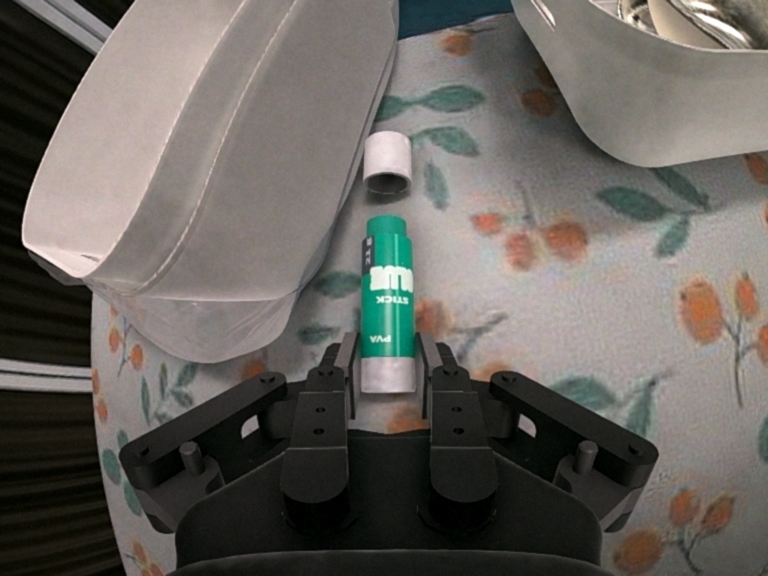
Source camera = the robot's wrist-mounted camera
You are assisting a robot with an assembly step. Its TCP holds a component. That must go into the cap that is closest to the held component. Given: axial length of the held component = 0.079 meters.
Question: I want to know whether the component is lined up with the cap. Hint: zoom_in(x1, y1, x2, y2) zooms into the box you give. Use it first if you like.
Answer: zoom_in(250, 130, 510, 390)
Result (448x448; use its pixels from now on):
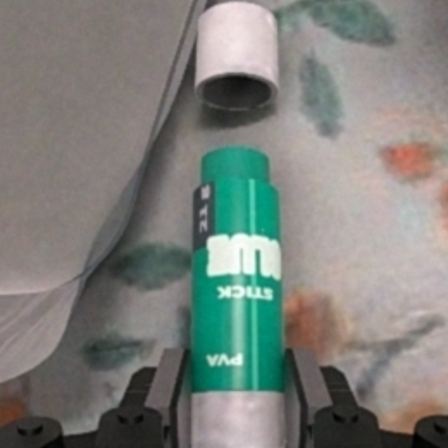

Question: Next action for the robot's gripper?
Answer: Tilt the component's tail end 4.4° farther from the camera, pivoting on its leading end. Shift the component 2.2 mm closer to the camera. Then slide it straight in.
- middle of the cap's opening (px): (236, 92)
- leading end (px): (235, 161)
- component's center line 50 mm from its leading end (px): (237, 337)
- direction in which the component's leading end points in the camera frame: [-0.01, -0.96, 0.27]
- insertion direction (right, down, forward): [0.02, -0.98, 0.19]
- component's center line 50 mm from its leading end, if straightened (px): (232, 339)
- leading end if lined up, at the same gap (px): (235, 158)
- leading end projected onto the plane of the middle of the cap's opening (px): (236, 96)
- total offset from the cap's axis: 2.2 mm
